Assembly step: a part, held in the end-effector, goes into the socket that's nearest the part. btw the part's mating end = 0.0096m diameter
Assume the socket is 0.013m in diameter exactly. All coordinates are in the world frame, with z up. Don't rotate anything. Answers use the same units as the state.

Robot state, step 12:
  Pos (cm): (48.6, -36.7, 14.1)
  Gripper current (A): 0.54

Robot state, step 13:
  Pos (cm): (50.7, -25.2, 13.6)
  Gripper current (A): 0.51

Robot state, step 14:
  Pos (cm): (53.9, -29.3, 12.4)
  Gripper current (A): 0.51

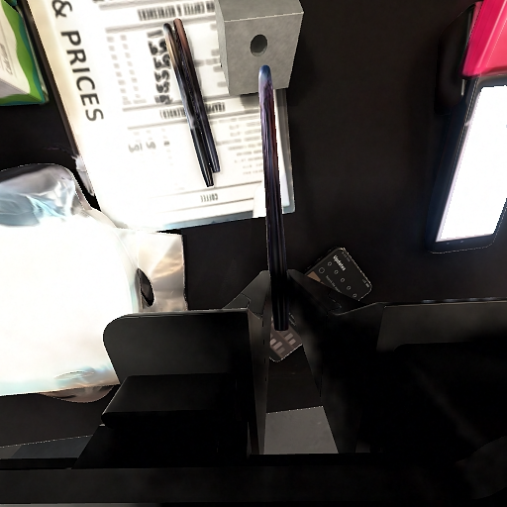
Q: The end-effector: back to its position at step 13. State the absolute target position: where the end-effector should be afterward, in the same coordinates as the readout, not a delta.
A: (50.7, -25.2, 13.6)

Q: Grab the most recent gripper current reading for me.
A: 0.51 A
